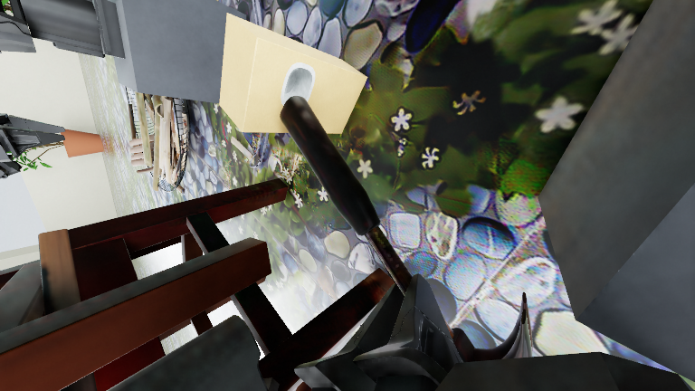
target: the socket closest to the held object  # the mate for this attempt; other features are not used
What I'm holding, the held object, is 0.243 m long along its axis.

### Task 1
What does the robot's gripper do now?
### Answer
Swing the held object's rear end 12° up in the image and 3° toward the camera, pivoting on its leading end. Move the held object 16.8 mm up in the image and 5.0 mm toward the camera. Then push it straight in.

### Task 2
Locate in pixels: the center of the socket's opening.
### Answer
(298, 87)

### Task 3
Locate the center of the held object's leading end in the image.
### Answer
(292, 108)

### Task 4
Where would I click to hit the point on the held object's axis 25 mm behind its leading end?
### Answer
(305, 128)

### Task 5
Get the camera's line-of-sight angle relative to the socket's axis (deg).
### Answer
42

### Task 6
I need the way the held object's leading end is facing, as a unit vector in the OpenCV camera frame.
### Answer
[-0.52, -0.81, 0.27]

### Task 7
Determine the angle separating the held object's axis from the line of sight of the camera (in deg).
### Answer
48

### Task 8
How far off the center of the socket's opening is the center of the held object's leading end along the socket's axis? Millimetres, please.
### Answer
3.3 mm

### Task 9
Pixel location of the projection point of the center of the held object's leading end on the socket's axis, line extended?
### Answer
(300, 89)

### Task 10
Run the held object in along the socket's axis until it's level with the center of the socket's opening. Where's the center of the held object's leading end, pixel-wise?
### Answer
(290, 106)

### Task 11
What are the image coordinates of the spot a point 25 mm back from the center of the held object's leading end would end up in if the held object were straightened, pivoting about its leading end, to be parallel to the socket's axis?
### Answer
(308, 123)
